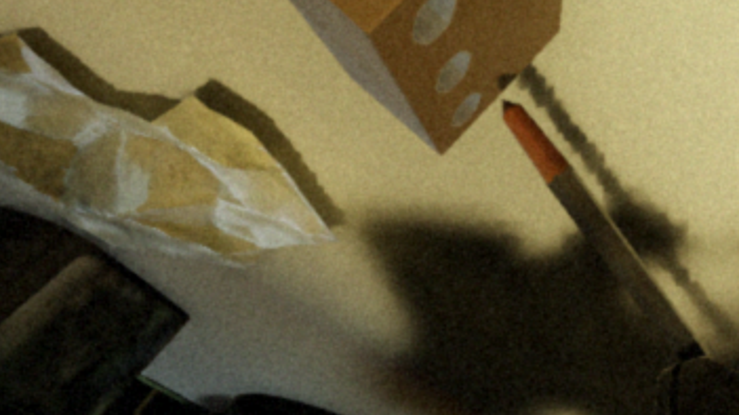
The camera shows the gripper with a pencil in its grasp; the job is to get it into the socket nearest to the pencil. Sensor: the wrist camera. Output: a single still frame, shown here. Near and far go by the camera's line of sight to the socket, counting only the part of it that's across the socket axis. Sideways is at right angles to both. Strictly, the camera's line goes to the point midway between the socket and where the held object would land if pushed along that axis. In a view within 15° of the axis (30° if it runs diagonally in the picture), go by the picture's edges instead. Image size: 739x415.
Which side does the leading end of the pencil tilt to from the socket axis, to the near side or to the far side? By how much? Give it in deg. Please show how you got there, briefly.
If it were straight, the pencil would be seen about 75° from end-on
It's seen about 77° from end-on
Its tail end leans 77 - 75 = 2° to the far side, so its leading end points to the near side
Answer: near side, 2°

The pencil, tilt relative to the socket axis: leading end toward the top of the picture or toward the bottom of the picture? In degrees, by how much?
up, 11°

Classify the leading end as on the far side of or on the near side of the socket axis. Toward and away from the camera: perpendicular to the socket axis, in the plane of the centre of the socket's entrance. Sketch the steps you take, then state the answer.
Leading end at [502, 98], socket at [453, 72]
Gap along the axis ≈ 8.1 mm
Pushed straight in, it lands at [468, 67]
Its miss has a component of 8.8 px to the far side
Scale that way ≈ 2.04 px/mm
Offset = 8.8 / 2.04 = 4.3 mm
Answer: far side

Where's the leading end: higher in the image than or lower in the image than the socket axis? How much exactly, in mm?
higher, 3.0 mm
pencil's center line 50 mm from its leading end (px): [643, 287]
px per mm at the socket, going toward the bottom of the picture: 5.0
